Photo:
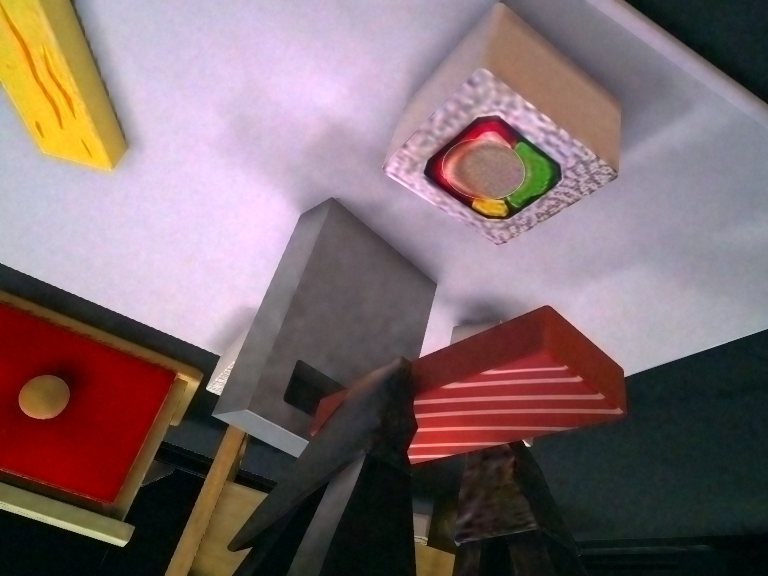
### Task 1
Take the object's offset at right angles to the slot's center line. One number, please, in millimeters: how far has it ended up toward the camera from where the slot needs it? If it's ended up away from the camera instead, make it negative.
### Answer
-2.9 mm
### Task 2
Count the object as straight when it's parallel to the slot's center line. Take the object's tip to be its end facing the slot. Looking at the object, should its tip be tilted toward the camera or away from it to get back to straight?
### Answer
toward
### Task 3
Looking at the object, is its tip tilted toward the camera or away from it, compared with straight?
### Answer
away
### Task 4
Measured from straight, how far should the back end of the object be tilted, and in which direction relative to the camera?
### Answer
2°, away from the camera
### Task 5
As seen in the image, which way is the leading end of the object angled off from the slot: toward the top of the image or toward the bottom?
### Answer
bottom
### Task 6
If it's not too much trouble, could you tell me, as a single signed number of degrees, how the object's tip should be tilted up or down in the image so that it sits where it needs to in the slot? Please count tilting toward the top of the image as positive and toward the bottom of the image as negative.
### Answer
+8°
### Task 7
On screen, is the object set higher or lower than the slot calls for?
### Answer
lower
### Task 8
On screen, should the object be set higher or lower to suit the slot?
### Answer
higher
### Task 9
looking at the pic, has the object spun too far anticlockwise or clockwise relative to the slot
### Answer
clockwise
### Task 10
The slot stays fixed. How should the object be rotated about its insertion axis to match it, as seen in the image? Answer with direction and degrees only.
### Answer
counterclockwise 2 degrees
